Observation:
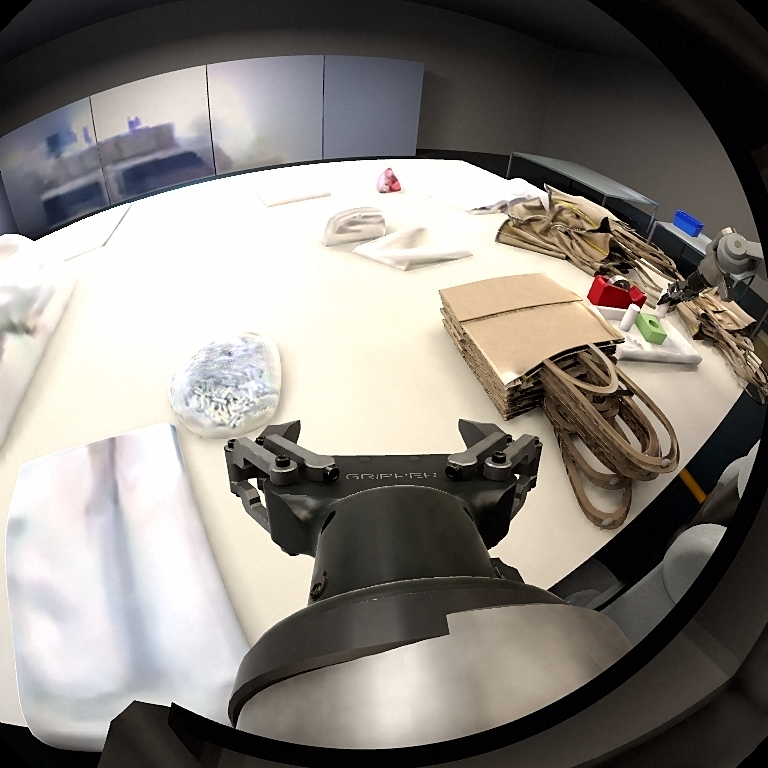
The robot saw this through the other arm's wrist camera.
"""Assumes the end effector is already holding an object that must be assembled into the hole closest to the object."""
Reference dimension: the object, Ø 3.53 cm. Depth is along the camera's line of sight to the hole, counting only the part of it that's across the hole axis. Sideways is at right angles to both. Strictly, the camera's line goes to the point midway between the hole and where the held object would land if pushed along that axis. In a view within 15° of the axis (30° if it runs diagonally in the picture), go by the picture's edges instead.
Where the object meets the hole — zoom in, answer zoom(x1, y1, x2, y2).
zoom(610, 260, 710, 360)
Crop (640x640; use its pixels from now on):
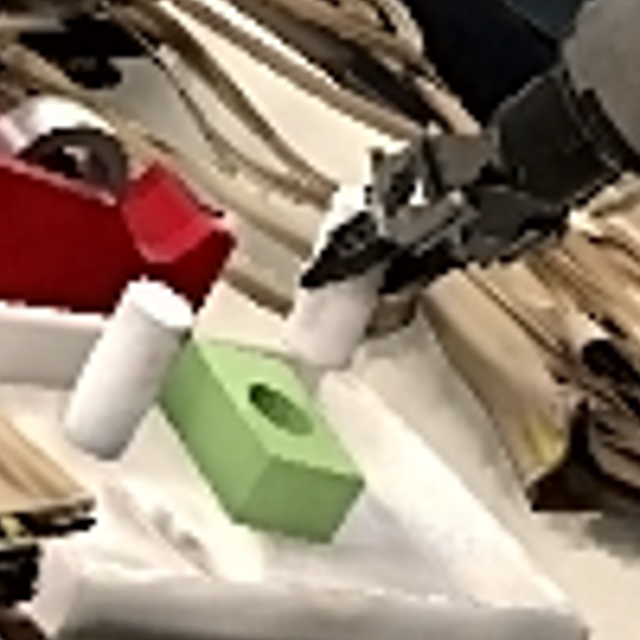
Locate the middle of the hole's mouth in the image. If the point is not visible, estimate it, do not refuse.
(280, 410)
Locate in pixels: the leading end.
(315, 354)
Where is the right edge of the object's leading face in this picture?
(347, 371)
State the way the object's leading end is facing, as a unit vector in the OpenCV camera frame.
[-0.04, 0.79, 0.61]
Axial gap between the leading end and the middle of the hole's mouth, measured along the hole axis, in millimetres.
Hard to tell at this size: about 0 to 109 mm. A closer look would settle it.
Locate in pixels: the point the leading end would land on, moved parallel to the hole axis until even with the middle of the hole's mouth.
(282, 413)
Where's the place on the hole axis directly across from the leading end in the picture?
(313, 351)
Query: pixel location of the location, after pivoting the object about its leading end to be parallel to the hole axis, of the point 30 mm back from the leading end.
(344, 302)
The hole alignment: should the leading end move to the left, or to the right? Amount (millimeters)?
Unclear from this view: somewhere between 6.0 mm left and 7.0 mm right. A closer look or another angle would help.
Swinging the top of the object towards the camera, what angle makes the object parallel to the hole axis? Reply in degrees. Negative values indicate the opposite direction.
5
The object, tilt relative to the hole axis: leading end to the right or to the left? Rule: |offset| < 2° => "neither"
Right
